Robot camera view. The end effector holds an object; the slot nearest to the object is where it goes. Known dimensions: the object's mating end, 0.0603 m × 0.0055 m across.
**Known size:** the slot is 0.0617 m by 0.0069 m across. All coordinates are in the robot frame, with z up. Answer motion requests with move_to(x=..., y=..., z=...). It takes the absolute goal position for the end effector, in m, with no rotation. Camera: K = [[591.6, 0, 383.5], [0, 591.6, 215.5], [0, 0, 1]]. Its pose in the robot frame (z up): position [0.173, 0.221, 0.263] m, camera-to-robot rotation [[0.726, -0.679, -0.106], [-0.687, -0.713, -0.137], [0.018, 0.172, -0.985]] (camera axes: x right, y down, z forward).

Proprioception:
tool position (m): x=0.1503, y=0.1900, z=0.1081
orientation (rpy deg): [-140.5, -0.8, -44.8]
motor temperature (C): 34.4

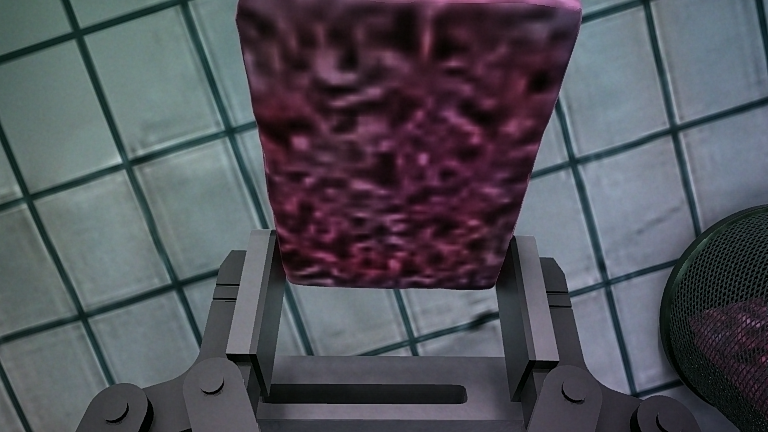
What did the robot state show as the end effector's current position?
x=0.1503, y=0.1900, z=0.1081
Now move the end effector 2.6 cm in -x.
move_to(x=0.1243, y=0.1900, z=0.1081)
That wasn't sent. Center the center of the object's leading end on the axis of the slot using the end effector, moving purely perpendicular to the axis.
move_to(x=0.1390, y=0.1897, z=0.1226)
